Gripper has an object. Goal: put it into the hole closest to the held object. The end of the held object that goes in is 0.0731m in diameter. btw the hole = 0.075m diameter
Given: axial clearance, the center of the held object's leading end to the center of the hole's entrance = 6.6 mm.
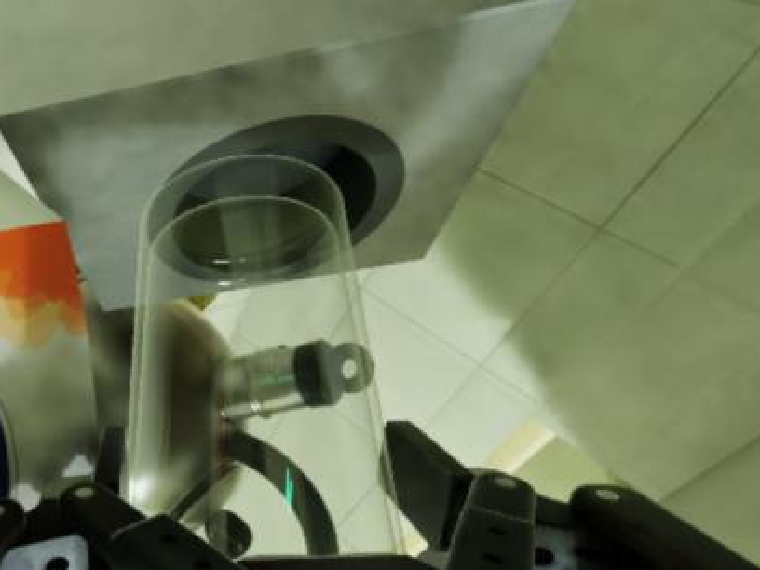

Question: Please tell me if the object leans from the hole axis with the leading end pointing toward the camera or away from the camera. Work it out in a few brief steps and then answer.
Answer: If it were straight, the object would be seen about 55° from end-on
It's seen about 59° from end-on
Its back end leans 59 - 55 = 4° away from the camera, so its leading end points toward the camera
Answer: toward
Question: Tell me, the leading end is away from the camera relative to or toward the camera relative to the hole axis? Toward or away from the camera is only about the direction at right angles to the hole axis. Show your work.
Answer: Leading end at [238, 215], hole at [270, 218]
Gap along the axis ≈ 6.6 mm
Pushed straight in, it lands at [235, 199]
Its miss has a component of 27.5 px toward the camera
Scale that way ≈ 1.69 px/mm
Offset = 27.5 / 1.69 = 16.3 mm
Answer: toward
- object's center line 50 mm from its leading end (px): [246, 352]
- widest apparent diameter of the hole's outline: 211 px
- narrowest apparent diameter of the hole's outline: 121 px
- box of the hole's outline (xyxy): [172, 140, 376, 272]
